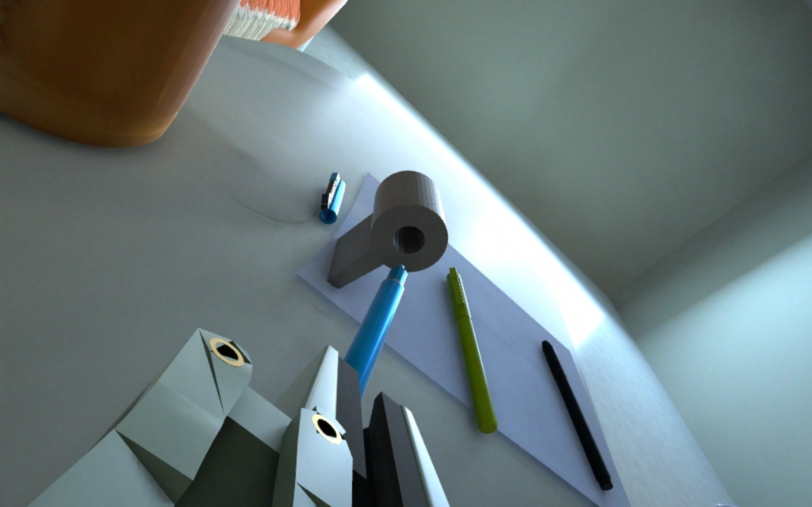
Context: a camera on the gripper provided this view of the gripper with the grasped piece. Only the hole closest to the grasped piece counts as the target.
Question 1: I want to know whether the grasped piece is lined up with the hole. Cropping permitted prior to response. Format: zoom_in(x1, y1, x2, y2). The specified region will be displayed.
zoom_in(340, 170, 490, 320)
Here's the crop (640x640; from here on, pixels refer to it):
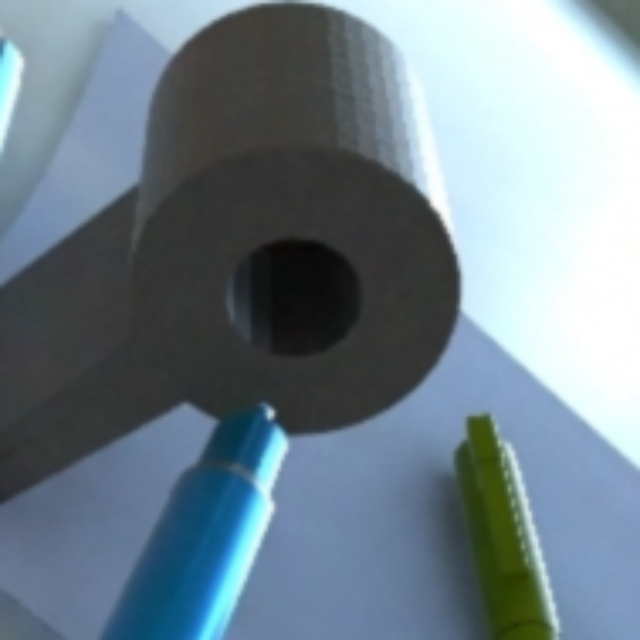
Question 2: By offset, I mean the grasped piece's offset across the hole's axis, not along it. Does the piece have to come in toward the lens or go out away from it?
in
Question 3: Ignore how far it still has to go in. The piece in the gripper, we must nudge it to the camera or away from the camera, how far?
To the camera, 9 mm.
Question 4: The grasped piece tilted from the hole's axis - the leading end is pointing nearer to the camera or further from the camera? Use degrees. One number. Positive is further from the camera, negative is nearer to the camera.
+6
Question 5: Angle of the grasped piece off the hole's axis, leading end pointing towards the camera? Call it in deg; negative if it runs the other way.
-6
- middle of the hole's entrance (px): (294,298)
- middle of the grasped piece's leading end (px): (265,410)
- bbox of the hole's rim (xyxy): [227, 238, 361, 356]
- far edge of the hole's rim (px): (295,357)
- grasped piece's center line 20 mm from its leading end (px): (228,491)
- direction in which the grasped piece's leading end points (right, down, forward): [0.19, -0.42, 0.89]
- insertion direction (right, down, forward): [-0.01, -0.52, 0.86]
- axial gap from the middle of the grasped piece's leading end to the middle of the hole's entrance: 11 mm
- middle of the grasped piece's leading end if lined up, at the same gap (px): (296,345)
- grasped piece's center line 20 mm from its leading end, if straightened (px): (265,508)
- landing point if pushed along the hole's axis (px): (264,361)
